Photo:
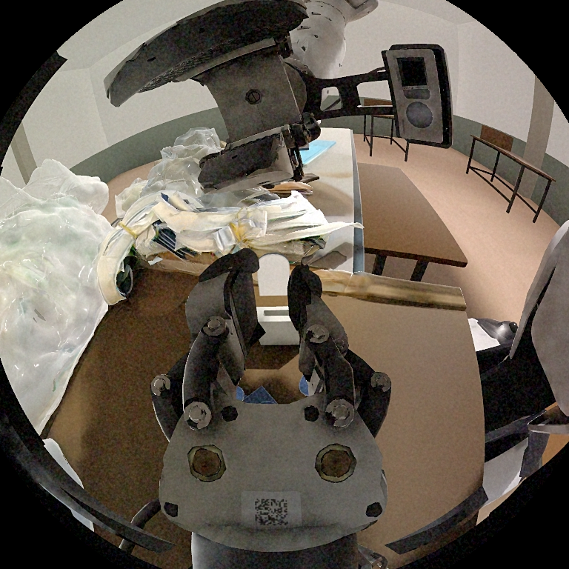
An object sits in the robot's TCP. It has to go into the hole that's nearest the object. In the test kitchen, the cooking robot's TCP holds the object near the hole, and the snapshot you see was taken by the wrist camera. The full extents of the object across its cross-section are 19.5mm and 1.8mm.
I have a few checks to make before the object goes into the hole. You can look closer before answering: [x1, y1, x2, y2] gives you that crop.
[190, 220, 310, 340]
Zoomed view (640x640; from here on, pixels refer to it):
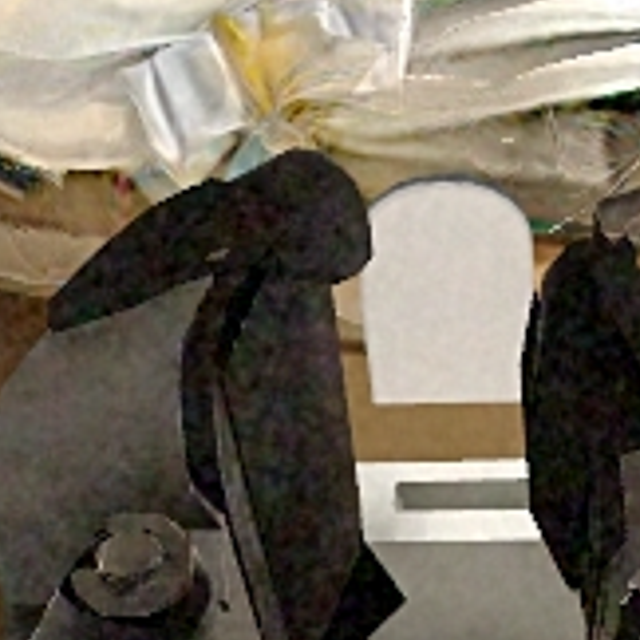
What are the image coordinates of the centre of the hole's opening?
[473, 495]
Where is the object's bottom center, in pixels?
[453, 397]
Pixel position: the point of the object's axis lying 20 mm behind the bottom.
[448, 291]
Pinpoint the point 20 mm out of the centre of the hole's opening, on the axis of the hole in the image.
[456, 404]
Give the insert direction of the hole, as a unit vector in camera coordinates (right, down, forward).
[0.09, 0.69, 0.72]
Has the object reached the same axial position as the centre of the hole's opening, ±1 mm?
No
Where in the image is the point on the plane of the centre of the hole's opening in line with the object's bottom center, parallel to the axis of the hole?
[478, 528]
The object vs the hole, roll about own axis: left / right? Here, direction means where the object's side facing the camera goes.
Right
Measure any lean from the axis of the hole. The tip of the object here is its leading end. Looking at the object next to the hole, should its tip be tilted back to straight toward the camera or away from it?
Its tip should be tilted back toward the camera.
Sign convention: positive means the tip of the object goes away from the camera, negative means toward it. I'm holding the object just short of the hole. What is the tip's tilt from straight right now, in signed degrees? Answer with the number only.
6.5
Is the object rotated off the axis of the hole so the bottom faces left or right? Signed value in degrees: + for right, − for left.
-4.5
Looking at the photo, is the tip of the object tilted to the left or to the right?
To the left.
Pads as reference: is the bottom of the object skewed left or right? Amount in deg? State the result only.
0.2° left
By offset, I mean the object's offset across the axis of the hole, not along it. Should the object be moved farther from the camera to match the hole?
Yes
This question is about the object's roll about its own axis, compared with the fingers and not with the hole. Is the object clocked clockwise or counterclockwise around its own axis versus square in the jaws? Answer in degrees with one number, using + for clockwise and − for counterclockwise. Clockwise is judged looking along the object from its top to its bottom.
-0.2
